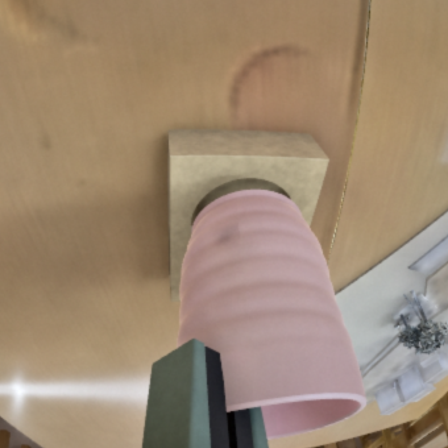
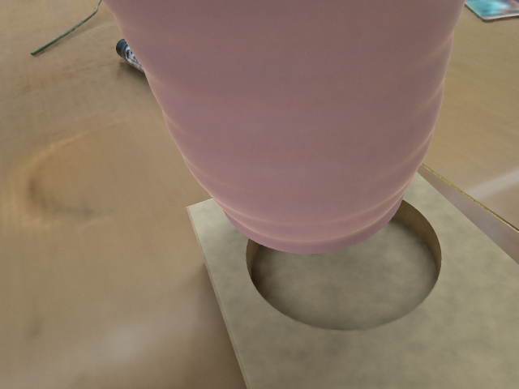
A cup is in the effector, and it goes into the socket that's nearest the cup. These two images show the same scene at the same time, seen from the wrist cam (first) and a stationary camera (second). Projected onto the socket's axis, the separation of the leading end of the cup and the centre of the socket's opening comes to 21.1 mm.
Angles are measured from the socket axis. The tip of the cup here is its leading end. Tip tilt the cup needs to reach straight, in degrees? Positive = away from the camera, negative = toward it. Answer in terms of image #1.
+7°

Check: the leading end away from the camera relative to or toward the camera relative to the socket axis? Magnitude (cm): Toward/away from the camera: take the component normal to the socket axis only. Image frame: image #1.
Toward, 1.36 cm

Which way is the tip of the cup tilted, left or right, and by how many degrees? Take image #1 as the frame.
Right, 5 degrees

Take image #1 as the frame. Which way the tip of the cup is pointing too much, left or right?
It points too much to the right.

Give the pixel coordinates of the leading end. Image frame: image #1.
(247, 229)

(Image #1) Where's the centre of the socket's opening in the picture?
(243, 223)

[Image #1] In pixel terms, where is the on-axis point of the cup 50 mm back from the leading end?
(262, 311)

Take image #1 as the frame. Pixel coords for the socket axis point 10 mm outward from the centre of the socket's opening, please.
(247, 234)

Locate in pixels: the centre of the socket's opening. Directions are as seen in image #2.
(339, 245)

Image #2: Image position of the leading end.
(309, 179)

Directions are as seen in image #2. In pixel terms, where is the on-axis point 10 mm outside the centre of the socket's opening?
(338, 224)

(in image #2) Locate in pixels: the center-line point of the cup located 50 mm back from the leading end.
(299, 38)

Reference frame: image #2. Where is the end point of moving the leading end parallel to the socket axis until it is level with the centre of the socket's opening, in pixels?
(312, 224)

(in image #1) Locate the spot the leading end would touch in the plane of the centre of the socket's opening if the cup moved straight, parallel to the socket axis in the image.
(240, 205)

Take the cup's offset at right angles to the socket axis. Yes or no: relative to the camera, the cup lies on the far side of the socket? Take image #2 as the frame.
Yes

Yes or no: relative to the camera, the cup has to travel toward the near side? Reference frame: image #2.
Yes
